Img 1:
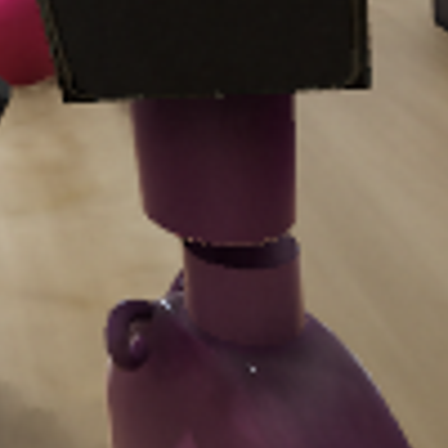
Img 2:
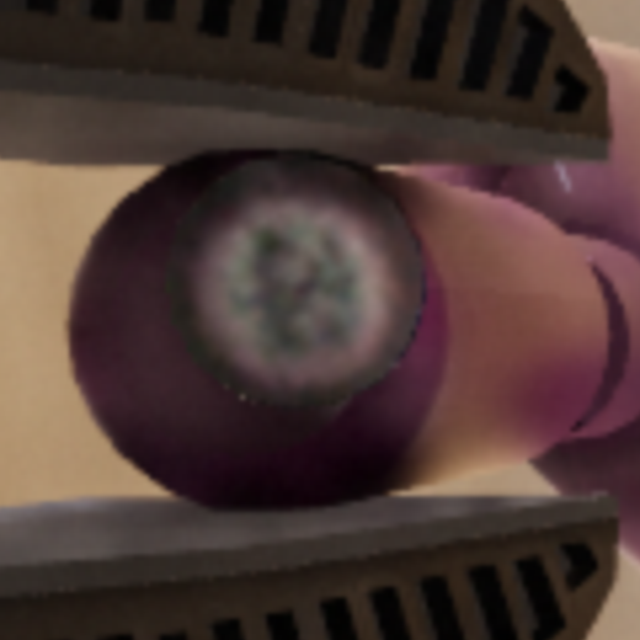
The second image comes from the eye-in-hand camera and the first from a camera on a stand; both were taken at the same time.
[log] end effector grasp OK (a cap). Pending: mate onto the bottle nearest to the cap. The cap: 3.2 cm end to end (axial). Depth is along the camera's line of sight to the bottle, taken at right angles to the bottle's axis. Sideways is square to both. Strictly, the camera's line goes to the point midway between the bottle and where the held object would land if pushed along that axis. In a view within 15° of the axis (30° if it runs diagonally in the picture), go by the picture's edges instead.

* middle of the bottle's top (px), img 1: [238, 241]
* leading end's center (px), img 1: [217, 214]
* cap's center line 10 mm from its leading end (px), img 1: [210, 128]
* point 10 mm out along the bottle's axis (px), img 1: [231, 156]
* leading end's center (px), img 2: [469, 333]
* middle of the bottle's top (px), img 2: [522, 339]
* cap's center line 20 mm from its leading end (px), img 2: [334, 331]
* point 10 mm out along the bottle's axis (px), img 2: [460, 342]
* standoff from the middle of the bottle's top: 2.9 mm
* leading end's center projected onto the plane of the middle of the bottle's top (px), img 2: [487, 332]
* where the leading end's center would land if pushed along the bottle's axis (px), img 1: [219, 238]

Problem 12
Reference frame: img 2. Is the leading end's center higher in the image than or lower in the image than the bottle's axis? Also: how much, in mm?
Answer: 0.5 mm higher

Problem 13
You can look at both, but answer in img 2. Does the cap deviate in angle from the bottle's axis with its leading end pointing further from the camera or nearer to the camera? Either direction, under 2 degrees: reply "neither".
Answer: neither

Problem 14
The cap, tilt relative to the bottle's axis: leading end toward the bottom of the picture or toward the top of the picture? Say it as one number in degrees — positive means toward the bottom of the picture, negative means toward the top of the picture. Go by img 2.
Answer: 1

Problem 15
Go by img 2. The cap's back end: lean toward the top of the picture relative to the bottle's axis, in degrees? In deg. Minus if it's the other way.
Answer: 1

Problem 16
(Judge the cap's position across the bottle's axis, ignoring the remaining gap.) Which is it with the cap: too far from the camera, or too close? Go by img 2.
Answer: Too far from the camera, 1.9 mm.

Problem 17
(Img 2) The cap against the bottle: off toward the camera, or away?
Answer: away

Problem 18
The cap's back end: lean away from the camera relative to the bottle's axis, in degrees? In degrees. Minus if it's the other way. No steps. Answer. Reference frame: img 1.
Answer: 1
